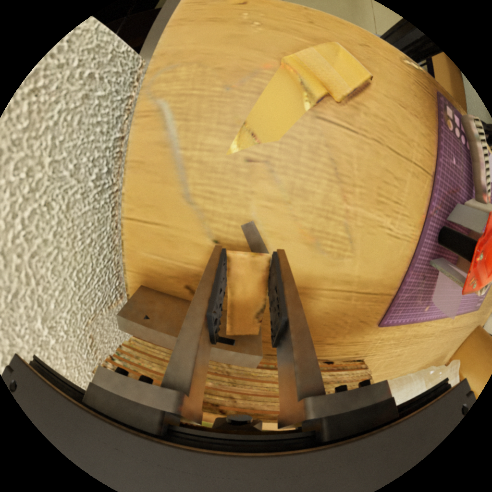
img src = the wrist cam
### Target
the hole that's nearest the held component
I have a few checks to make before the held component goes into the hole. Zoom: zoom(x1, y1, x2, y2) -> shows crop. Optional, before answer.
zoom(180, 240, 330, 390)
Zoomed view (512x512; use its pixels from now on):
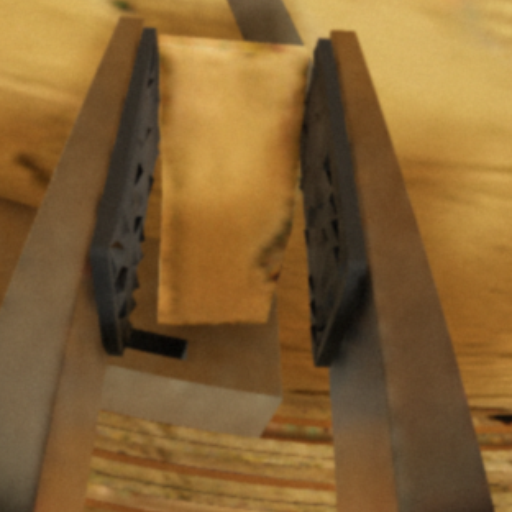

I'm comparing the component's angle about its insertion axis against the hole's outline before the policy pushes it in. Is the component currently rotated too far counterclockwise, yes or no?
Yes.

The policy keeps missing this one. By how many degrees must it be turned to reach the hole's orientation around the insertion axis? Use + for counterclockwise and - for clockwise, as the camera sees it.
-7°

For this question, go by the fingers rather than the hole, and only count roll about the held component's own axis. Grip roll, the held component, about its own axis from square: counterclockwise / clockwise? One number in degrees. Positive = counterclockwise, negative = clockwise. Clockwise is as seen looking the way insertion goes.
7

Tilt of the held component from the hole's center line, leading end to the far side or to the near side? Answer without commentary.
Far side

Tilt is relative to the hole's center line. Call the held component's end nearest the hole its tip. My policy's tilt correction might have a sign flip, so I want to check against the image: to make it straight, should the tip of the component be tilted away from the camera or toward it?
The tip should be tilted toward the camera.

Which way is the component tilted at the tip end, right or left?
Right

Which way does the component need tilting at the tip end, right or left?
Left

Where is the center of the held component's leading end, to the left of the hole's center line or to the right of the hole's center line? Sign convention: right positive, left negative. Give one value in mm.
17.0

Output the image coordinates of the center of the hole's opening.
[128, 337]

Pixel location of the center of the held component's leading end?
[212, 320]

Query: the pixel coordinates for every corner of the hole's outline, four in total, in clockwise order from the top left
[72, 313], [188, 340], [186, 360], [67, 332]

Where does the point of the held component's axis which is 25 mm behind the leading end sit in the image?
[219, 253]

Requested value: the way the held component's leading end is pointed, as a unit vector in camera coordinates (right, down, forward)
[-0.07, 0.86, 0.50]

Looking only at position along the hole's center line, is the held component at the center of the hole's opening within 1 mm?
No

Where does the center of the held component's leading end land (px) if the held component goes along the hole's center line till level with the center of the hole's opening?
[199, 352]

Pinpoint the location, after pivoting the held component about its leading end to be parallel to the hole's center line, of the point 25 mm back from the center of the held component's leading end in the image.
[243, 243]

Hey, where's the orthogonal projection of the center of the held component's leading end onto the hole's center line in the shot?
[138, 304]
